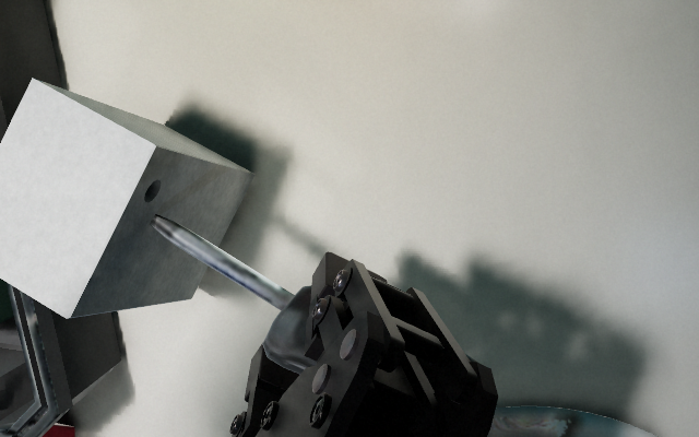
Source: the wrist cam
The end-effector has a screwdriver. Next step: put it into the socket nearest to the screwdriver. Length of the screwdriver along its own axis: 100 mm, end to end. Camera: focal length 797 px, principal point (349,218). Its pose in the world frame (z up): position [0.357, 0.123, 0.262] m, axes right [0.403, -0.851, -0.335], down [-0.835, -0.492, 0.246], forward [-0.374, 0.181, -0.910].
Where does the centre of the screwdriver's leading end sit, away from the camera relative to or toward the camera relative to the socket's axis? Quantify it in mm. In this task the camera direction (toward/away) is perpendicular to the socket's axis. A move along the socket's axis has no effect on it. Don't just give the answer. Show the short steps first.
Leading end at (152,219), socket at (152,191)
Gap along the axis ≈ 1.1 mm
Pushed straight in, it lands at (149,217)
Its miss has a component of 10.3 px away from the camera
Scale that way ≈ 1.67 px/mm
Offset = 10.3 / 1.67 = 6.2 mm
Final answer: Away, 6.2 mm
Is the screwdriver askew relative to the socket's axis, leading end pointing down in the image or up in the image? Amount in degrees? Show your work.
Leading end at (152,219)
30 mm back along its center line: (252,284)
If it were straight, that would be at (253,276)
The difference has a component of 8.5 px down in the image
At about 4.06 px/mm, that's 8.5 / 4.06 = 2.1 mm
Its back end leans asin(2.1 / 30) = 4° that way, so its leading end points up in the image
Final answer: Up, 4 deg
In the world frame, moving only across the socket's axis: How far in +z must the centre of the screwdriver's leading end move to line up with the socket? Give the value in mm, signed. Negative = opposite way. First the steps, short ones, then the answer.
Move down in the image ≈ -6.0 mm, along [-0.88, -0.03, 0.47]
Move away from the camera ≈ -6.2 mm, along [-0.47, -0.02, -0.88]
z: -6.0 × 0.47 + -6.2 × -0.88 = 2.6 mm
Final answer: +2.6
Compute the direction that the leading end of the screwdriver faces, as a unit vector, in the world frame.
[0.14, 0.97, 0.18]
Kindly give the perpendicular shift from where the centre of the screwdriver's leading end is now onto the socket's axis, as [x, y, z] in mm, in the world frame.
[8.2, 0.3, 2.6]
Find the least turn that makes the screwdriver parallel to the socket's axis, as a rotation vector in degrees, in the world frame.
[-11, 0, 10]
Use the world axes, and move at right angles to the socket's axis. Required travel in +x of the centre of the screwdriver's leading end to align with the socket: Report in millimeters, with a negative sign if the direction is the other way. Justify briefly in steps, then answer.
Move down in the image ≈ -6.0 mm, along [-0.88, -0.03, 0.47]
Move away from the camera ≈ -6.2 mm, along [-0.47, -0.02, -0.88]
x: -6.0 × -0.88 + -6.2 × -0.47 = 8.2 mm
Final answer: +8.2
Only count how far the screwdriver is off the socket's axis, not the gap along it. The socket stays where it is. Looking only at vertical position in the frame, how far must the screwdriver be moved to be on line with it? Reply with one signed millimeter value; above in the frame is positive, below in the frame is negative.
+6.0 mm
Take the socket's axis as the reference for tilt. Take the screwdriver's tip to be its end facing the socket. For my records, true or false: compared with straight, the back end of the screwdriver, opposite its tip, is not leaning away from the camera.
False
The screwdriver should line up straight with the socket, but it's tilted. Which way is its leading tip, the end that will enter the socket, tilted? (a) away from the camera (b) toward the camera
b
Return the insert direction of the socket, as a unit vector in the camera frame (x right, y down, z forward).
[-0.86, -0.46, 0.19]
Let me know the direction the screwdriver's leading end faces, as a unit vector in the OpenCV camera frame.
[-0.83, -0.55, -0.04]
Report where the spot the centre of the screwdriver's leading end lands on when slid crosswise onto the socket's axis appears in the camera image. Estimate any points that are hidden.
(156,193)
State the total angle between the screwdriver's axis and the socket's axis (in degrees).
15 deg
